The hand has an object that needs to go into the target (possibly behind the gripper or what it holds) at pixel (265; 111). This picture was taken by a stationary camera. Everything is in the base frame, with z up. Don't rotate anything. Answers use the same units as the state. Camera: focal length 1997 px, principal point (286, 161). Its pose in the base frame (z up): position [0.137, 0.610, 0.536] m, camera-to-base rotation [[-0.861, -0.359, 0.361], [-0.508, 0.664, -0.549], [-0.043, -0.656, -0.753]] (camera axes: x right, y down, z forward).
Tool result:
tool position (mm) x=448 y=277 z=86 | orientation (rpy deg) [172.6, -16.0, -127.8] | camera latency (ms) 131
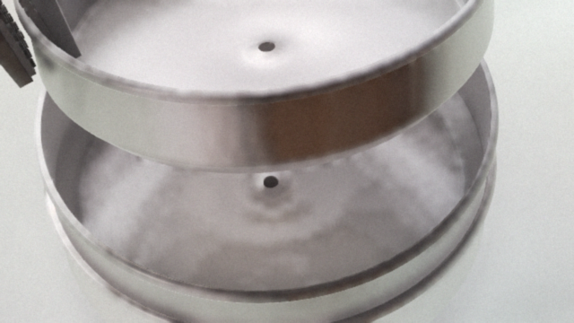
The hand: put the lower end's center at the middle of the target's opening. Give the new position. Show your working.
Now at x=448 y=277 z=86
Move by x=-2 y=7 z=-22
x: 448 - 2 = 446
y: 277 + 7 = 284
z: 86 - 22 = 64
=> x=446 y=284 z=64
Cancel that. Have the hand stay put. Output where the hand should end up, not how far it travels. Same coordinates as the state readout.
x=448 y=277 z=86
